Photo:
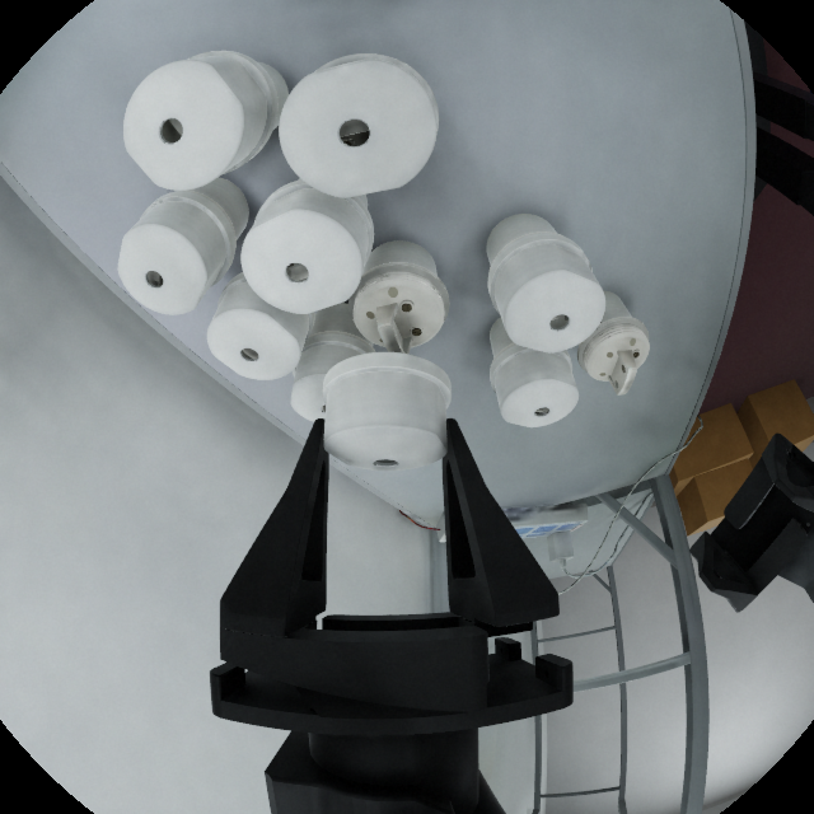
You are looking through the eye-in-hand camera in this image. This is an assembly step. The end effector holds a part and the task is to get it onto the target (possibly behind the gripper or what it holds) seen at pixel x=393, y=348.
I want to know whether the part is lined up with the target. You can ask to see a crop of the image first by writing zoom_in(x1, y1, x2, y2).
zoom_in(300, 320, 480, 500)
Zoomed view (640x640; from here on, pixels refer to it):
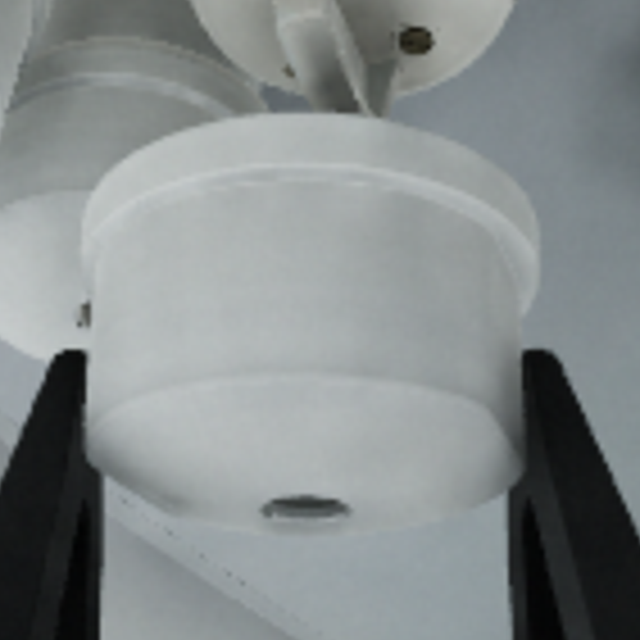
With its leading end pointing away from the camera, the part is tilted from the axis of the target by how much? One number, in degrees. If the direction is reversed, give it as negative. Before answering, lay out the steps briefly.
Leading end at [310, 242]
30 mm back along its center line: [305, 499]
If it were straight, that would be at [302, 481]
The difference has a component of 20.8 px farther from the camera
At about 4.58 px/mm, that's 20.8 / 4.58 = 4.5 mm
Its tail end leans asin(4.5 / 30) = 9° that way, so its leading end points closer to the camera
Answer: -9
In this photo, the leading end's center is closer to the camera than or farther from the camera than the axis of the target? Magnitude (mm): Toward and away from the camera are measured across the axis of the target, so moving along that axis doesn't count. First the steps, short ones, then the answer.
Leading end at [310, 242], target at [332, 100]
Gap along the axis ≈ 20.3 mm
Pushed straight on, it lands at [315, 112]
Its miss has a component of 12.9 px farther from the camera
Scale that way ≈ 5.79 px/mm
Offset = 12.9 / 5.79 = 2.2 mm
Answer: 2.2 mm farther
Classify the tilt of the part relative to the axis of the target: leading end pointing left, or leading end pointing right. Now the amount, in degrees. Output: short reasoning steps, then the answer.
Leading end at [310, 242]
30 mm back along its center line: [305, 499]
If it were straight, that would be at [302, 481]
The difference has a component of 3.1 px right
At about 10.01 px/mm, that's 3.1 / 10.01 = 0.3 mm
Its tail end leans asin(0.3 / 30) = 1° that way, so its leading end points left
Answer: 1 degree left
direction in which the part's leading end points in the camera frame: [-0.01, -0.89, 0.45]
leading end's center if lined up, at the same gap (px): [329, 230]
